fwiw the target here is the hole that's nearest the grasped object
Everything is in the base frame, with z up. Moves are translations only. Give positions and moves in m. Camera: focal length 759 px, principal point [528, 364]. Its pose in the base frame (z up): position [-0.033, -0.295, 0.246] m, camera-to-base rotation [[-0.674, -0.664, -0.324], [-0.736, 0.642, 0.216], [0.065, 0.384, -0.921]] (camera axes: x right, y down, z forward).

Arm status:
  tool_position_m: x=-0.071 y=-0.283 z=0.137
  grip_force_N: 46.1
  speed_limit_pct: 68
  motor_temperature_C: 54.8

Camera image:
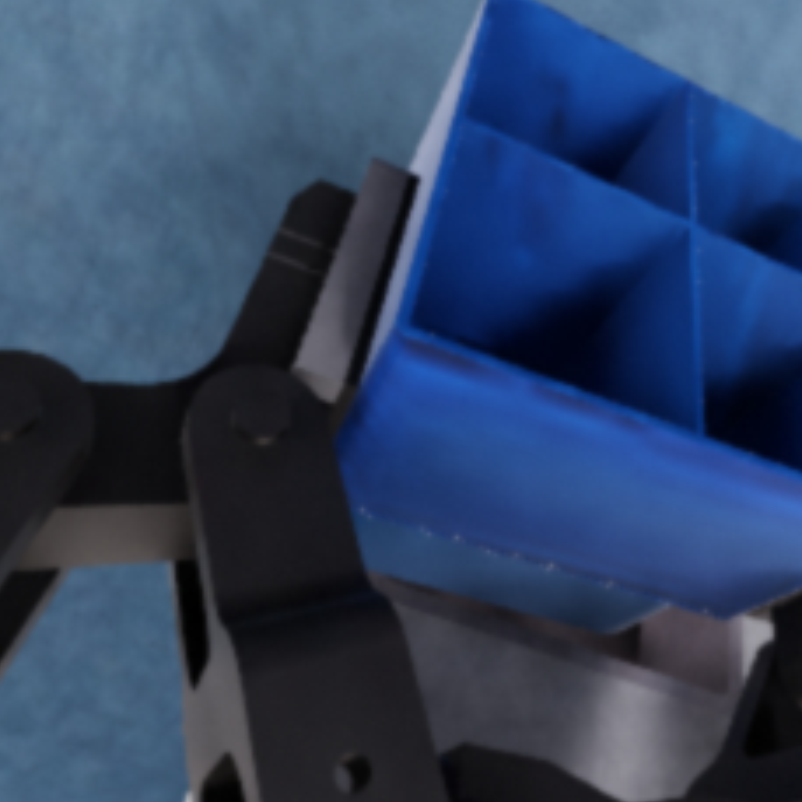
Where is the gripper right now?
x=-0.071 y=-0.283 z=0.137

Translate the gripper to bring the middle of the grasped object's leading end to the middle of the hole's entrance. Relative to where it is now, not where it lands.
x=-0.019 y=-0.005 z=-0.003
